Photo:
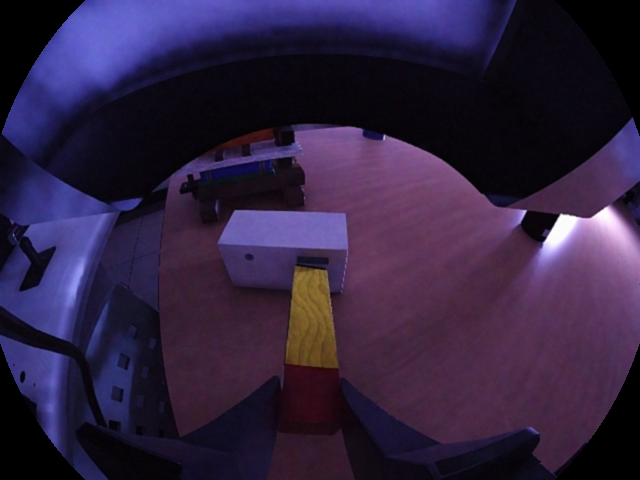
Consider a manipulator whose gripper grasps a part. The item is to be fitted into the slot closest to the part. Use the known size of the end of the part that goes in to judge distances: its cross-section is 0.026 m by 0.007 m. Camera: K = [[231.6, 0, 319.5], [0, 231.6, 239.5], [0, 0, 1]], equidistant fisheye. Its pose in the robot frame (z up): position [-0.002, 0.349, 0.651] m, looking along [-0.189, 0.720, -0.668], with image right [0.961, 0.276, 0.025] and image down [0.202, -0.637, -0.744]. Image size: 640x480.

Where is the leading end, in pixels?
x=310, y=266
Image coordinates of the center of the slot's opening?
x=312, y=260
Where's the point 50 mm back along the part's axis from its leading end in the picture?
x=310, y=307
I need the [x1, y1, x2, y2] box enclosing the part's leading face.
[296, 263, 325, 269]
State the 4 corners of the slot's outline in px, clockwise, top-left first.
x=296, y=256, x=328, y=257, x=328, y=264, x=296, y=263
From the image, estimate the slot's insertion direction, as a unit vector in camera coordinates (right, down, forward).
[0.04, -0.67, 0.74]
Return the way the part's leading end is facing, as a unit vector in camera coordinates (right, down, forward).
[-0.03, -0.44, 0.90]
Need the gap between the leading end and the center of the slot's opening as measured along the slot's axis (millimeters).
6.9 mm
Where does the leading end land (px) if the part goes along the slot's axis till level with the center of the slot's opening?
x=311, y=260
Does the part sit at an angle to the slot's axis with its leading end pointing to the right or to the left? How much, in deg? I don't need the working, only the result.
left, 2 deg
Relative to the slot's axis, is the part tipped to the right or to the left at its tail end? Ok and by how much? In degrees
right, 2 deg
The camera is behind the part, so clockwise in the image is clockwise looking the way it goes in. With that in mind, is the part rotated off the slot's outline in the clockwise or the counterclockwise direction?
It's rotated off in the clockwise direction.
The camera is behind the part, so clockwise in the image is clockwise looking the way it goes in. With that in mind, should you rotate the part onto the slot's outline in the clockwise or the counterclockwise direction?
Rotate it in the counterclockwise direction.
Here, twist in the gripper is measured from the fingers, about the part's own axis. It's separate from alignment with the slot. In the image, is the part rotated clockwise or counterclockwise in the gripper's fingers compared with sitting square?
clockwise
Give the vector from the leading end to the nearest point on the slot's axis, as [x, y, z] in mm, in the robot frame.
[0.9, 0.2, -0.2]
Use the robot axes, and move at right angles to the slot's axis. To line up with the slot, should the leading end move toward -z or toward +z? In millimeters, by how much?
-z, 0.2 mm
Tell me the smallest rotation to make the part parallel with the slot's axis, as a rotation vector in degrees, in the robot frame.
[15, 4, -3]
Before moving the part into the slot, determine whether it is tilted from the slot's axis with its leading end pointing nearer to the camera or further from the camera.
further
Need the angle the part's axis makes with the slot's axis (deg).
16 deg
